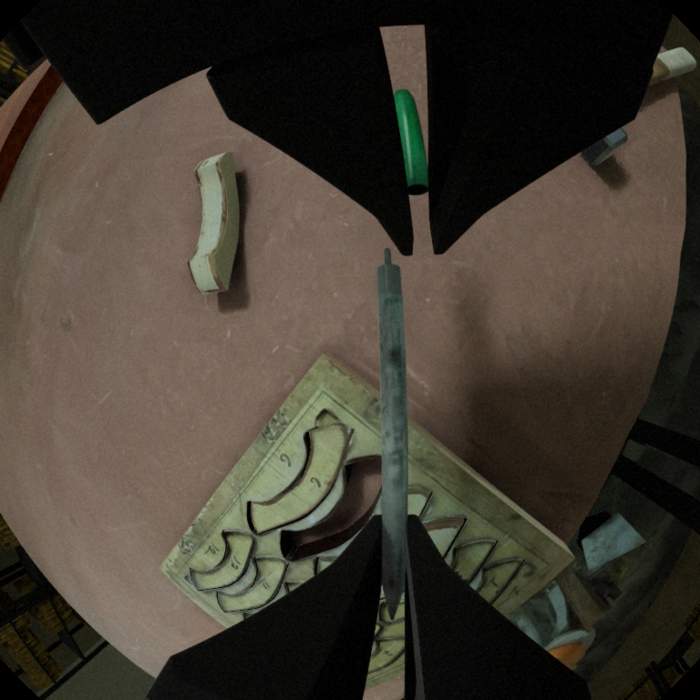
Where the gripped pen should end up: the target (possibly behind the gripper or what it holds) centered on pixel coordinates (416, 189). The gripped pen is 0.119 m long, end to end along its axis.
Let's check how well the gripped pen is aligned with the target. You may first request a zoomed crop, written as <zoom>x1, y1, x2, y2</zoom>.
<zoom>290, 120, 520, 350</zoom>
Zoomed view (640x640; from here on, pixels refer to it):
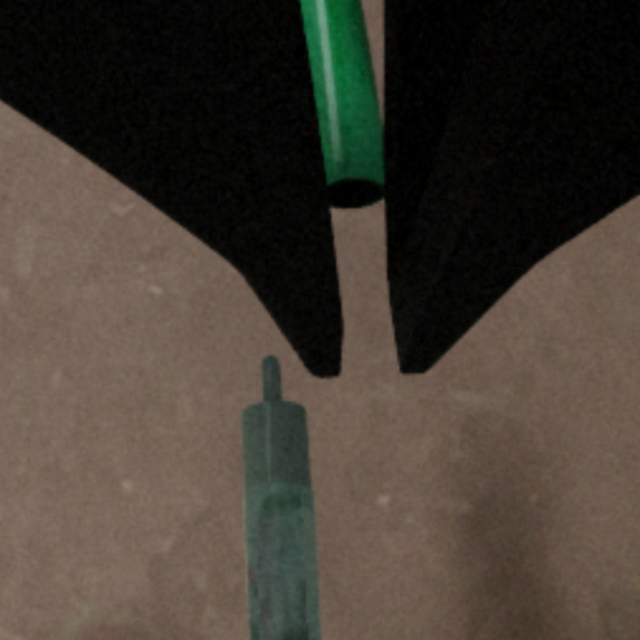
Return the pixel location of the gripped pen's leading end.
[270, 356]
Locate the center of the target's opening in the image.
[351, 193]
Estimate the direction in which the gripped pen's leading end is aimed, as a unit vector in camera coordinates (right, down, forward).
[-0.02, -0.99, 0.16]
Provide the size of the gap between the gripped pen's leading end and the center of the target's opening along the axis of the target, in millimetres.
21 mm
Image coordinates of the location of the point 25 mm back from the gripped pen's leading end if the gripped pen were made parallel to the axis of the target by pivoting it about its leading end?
[282, 578]
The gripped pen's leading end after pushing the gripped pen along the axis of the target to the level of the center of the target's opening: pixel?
[257, 190]
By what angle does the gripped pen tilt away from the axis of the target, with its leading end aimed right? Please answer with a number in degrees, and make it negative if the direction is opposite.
0
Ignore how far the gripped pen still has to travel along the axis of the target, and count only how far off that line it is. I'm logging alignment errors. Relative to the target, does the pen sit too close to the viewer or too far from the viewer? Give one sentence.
It sits too close to the viewer.
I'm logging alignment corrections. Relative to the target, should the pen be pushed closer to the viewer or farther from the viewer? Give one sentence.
It should be pushed farther from the viewer.
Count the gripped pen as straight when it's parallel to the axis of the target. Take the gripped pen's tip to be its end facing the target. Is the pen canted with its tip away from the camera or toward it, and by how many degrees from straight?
Tip away from the camera, 11°
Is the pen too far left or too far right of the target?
left
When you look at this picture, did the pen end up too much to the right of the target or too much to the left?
left
